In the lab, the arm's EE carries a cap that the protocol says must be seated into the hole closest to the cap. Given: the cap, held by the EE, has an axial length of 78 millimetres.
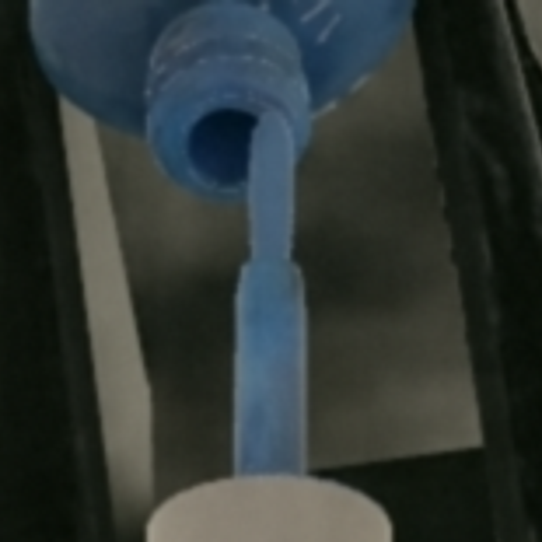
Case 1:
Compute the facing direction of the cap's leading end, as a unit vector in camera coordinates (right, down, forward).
[0.01, -0.93, 0.38]
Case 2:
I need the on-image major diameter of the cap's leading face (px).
37
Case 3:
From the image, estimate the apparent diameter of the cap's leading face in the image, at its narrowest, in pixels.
23
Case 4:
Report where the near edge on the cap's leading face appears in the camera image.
(270,105)
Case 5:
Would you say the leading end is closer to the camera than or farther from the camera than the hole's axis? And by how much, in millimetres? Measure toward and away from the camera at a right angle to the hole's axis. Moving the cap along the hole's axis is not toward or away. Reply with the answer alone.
3.7 mm closer
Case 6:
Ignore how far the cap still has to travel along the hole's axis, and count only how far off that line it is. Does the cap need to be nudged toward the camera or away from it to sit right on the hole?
Away from it
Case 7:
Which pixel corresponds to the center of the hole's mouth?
(229,146)
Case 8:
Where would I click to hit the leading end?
(271,116)
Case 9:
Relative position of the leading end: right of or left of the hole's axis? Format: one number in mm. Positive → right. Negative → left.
3.3
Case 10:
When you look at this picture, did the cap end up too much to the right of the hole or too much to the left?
right
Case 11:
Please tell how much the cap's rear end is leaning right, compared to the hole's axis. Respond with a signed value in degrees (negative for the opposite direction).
-4
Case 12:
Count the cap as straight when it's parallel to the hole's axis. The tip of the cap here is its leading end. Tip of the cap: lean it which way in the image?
Left
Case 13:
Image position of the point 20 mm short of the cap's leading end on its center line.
(270,350)
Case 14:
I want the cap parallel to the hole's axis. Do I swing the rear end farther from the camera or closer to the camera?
closer
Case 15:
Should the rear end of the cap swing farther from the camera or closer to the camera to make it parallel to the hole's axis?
closer
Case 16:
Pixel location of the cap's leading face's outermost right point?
(290,116)
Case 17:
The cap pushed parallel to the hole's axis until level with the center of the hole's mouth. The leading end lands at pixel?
(270,100)
